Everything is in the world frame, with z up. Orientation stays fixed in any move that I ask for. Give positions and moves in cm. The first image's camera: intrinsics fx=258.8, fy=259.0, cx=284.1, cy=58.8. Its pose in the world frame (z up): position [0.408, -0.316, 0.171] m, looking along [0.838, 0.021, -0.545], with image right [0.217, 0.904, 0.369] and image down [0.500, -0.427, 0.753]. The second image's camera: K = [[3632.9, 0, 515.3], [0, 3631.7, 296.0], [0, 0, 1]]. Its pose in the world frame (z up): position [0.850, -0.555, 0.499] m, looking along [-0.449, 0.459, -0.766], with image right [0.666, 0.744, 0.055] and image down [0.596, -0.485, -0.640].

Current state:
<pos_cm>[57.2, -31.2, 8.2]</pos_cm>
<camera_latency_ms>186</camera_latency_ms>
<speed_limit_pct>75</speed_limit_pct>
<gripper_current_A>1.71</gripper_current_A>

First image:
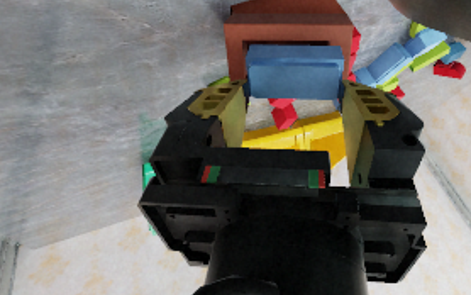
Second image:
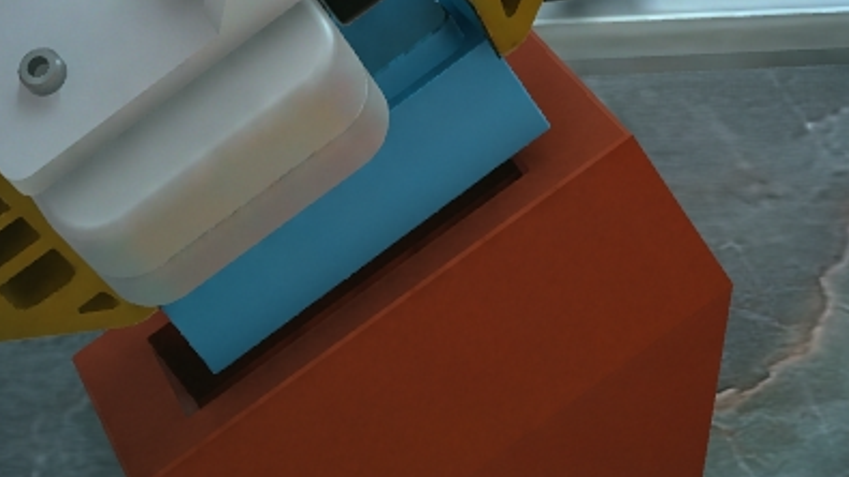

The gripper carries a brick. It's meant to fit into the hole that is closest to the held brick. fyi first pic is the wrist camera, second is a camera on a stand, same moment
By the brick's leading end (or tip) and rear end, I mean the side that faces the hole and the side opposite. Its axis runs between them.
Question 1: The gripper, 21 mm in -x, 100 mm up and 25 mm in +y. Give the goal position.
[55.1, -28.7, 18.2]
